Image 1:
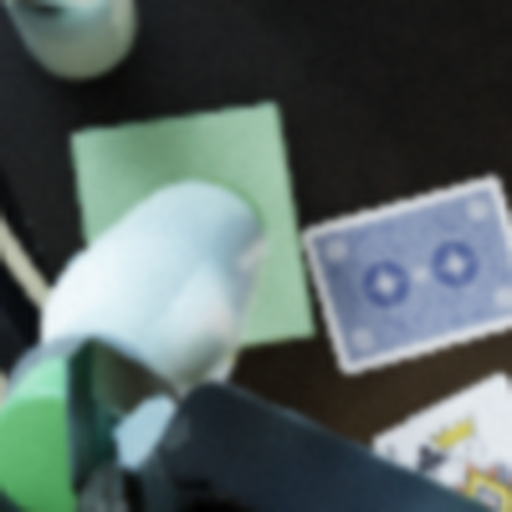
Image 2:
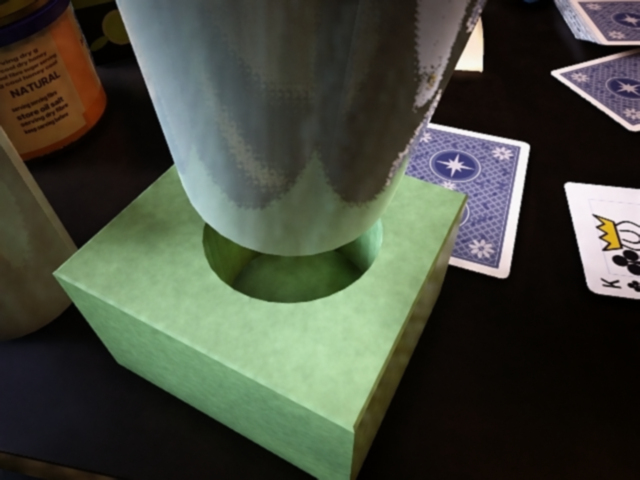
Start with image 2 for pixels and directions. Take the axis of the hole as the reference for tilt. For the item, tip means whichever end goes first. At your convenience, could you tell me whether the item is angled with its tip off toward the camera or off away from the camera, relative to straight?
Away
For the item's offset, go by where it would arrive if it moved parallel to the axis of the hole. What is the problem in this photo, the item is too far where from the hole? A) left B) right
B
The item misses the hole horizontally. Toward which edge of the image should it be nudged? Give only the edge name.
left
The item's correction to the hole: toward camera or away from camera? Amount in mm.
Away from camera, 6.3 mm.
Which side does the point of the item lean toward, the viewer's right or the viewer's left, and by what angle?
The viewer's left, 4°
